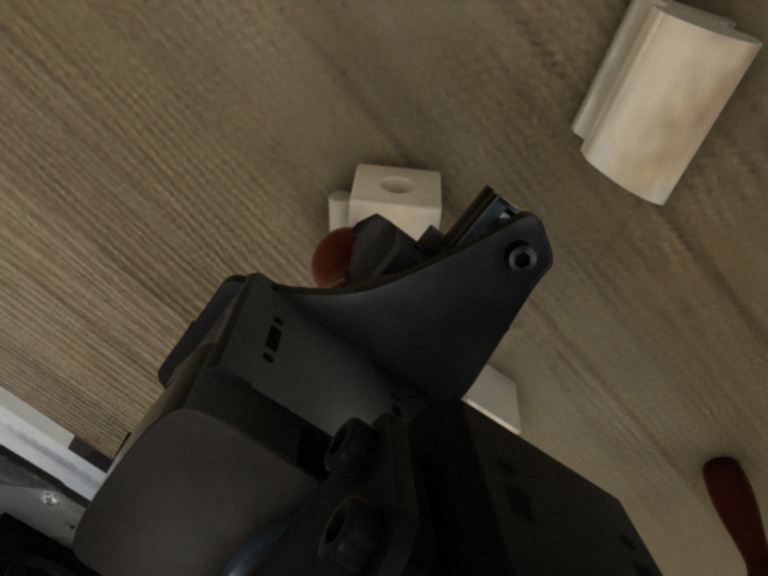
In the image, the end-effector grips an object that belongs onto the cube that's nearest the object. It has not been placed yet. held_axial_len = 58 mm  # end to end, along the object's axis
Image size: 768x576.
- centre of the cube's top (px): (391, 242)
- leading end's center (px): (348, 258)
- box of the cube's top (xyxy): [345, 200, 440, 281]
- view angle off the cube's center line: 33°
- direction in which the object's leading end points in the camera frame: [-0.13, -0.41, 0.90]
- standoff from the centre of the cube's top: 10 mm
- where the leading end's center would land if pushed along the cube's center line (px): (351, 241)

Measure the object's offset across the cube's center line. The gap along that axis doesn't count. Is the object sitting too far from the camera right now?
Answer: Yes

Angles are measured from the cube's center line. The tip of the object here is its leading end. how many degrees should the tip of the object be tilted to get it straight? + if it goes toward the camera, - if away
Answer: +14°

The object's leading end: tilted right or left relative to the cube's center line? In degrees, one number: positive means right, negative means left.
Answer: -10

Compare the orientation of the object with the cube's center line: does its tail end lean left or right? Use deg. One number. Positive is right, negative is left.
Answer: 10
